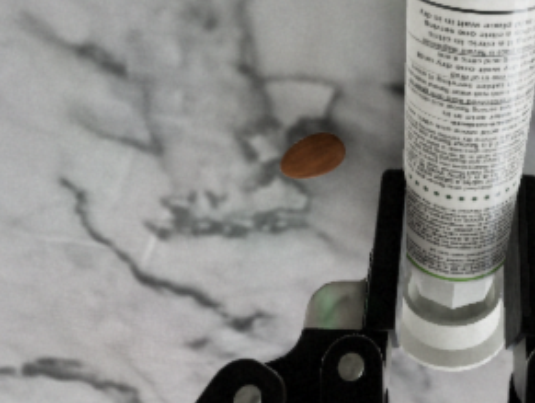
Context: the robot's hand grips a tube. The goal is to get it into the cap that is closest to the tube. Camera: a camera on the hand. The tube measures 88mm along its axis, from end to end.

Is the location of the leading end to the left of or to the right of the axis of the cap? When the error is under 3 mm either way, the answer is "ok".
ok
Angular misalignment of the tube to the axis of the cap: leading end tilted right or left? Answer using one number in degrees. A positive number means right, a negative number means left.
-2
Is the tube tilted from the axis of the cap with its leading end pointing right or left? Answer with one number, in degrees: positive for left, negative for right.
2
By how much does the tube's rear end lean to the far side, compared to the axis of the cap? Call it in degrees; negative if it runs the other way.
-6
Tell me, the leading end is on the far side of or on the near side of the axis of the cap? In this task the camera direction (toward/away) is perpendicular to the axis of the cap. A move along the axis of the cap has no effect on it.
near side
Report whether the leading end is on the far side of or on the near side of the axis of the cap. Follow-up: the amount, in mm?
near side, 2.2 mm
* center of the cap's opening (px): [451, 287]
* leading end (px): [452, 273]
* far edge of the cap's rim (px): [452, 258]
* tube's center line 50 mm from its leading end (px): [466, 122]
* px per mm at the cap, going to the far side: 2.5
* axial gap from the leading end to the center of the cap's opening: 7.2 mm
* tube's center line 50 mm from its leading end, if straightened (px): [459, 112]
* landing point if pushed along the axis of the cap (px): [452, 293]
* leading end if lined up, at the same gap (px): [452, 267]
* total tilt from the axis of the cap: 6°
